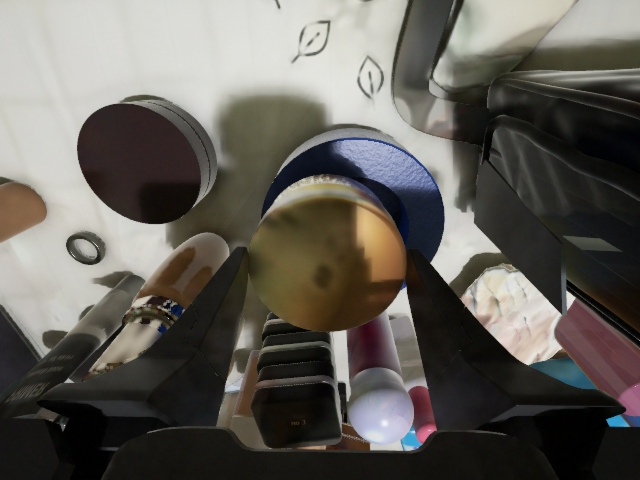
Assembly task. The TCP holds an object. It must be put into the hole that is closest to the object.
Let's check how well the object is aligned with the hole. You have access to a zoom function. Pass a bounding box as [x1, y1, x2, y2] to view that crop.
[160, 120, 430, 390]
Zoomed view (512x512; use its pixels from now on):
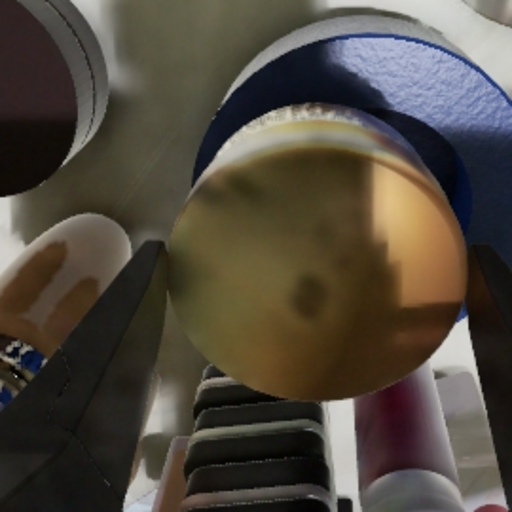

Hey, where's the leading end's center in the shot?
(316, 218)

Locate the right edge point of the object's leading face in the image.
(434, 210)

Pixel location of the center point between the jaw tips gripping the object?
(310, 254)

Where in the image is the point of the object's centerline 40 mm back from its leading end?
(316, 289)

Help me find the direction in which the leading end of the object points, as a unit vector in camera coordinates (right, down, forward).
[0.02, -0.43, 0.90]

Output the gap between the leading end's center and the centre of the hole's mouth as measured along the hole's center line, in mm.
25 mm

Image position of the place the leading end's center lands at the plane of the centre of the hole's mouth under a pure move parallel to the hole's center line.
(317, 184)

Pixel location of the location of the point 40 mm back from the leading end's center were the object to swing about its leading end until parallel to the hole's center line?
(315, 294)

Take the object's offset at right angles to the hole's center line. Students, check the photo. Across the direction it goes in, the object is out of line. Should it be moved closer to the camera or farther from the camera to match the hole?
Farther

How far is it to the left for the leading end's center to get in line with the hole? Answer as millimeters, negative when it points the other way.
-15

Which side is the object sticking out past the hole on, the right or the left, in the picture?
left

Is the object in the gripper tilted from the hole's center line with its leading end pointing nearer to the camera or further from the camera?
further

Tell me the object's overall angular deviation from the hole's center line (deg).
2°
